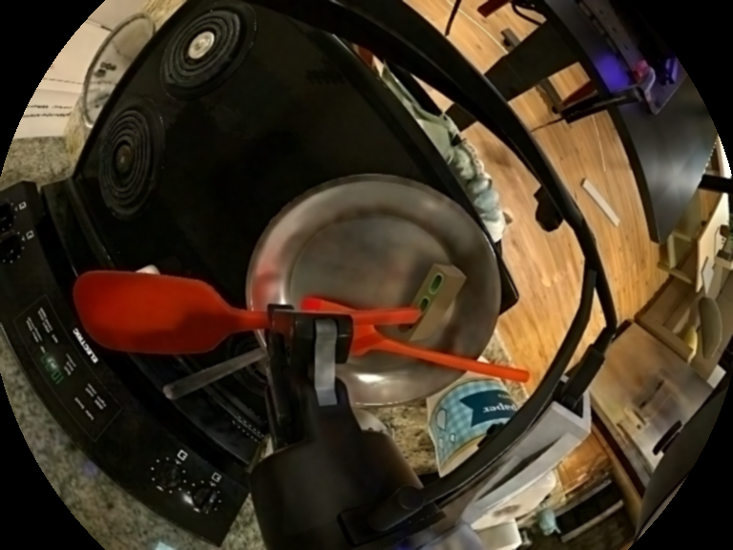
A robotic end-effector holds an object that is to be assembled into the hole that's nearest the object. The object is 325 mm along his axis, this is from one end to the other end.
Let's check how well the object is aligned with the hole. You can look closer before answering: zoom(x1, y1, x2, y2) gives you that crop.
zoom(340, 250, 440, 350)
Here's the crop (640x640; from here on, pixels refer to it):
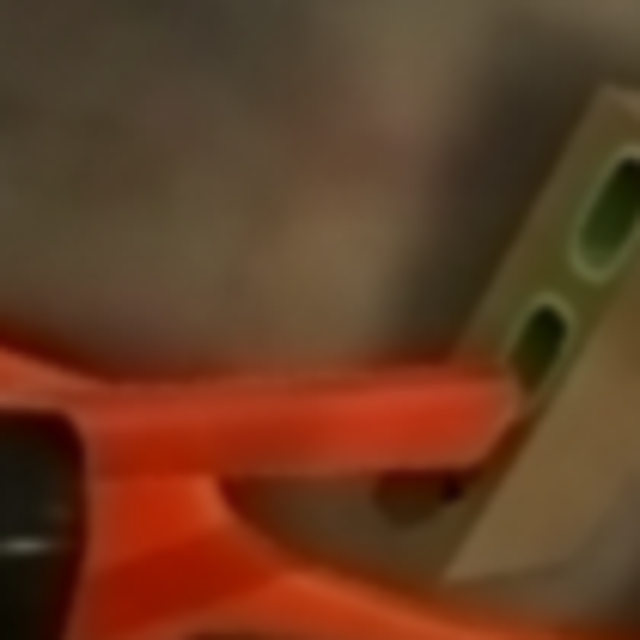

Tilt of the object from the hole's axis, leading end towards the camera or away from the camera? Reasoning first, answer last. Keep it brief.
If it were straight, the object would be seen about 41° from end-on
It's seen about 45° from end-on
Its back end leans 45 - 41 = 4° away from the camera, so its leading end points towards the camera
Final answer: Towards

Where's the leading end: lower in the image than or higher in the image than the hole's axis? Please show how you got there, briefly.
Leading end at (501, 412), hole at (530, 358)
Gap along the axis ≈ 9.3 mm
Pushed straight in, it lands at (535, 410)
Its miss has a component of 51.4 px down in the image
Scale that way ≈ 5.58 px/mm
Offset = 51.4 / 5.58 = 9.2 mm
Final answer: Lower

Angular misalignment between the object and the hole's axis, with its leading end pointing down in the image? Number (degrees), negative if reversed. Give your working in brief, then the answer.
Leading end at (501, 412)
50 mm back along its center line: (272, 426)
If it were straight, that would be at (288, 425)
The difference has a component of 0.2 px down in the image
At about 6.43 px/mm, that's 0.2 / 6.43 = 0.0 mm
Its back end leans asin(0.0 / 50) = 0° that way
Final answer: 0

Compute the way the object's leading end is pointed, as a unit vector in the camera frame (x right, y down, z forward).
[0.83, 0.05, 0.55]

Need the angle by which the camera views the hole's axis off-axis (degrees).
40 degrees
